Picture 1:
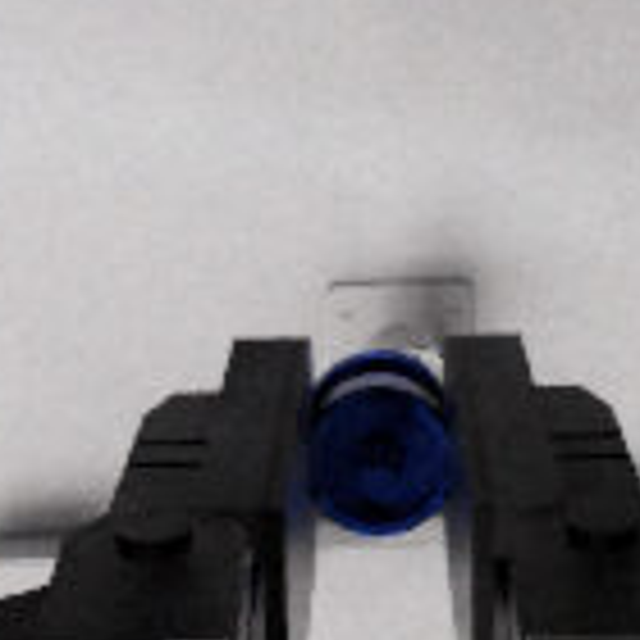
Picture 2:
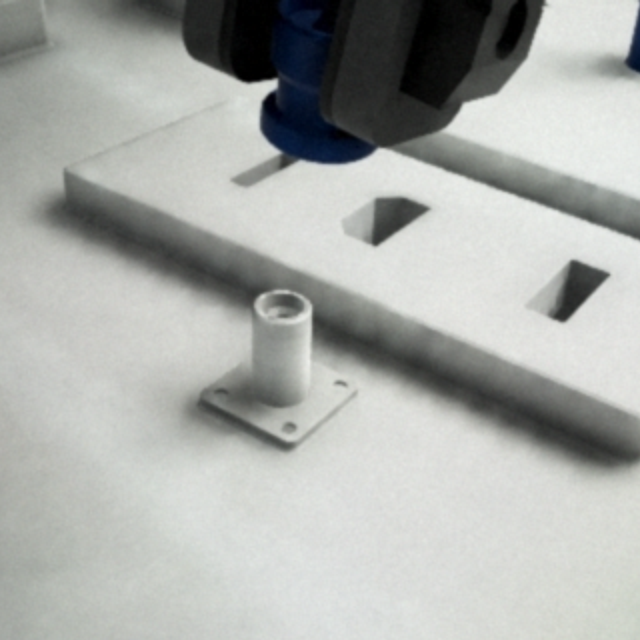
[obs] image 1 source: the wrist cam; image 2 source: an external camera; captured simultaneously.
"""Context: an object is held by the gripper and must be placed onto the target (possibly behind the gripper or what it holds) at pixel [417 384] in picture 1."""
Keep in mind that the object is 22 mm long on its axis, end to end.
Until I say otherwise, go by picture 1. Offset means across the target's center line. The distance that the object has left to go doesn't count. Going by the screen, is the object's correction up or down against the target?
The correction is down on the screen.

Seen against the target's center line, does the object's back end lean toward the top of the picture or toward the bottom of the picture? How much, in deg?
up, 1°

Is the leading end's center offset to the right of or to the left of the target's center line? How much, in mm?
left, 7.1 mm

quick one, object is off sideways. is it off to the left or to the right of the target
to the left

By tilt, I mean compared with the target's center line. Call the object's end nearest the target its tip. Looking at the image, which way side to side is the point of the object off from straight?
Right

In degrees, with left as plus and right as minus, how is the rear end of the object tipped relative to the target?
+6°

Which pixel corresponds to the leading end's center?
(379, 423)

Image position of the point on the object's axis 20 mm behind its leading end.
(379, 478)

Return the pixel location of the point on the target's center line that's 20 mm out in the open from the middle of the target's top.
(442, 426)

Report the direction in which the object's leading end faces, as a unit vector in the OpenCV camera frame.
[-0.02, -0.01, 1.00]

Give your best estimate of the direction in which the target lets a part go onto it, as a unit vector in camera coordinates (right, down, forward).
[-0.12, -0.02, 0.99]

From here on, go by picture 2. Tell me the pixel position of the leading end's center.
(320, 135)

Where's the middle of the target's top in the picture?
(282, 305)

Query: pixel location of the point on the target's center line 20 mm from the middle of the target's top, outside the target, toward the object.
(284, 174)

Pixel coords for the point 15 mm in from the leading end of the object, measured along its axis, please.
(335, 11)

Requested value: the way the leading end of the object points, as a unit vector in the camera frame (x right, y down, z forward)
[-0.19, 0.76, 0.63]

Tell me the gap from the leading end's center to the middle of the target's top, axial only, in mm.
28.5 mm

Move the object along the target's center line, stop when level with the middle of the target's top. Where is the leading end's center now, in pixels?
(312, 332)

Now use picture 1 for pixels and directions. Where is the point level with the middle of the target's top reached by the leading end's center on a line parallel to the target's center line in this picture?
(352, 363)
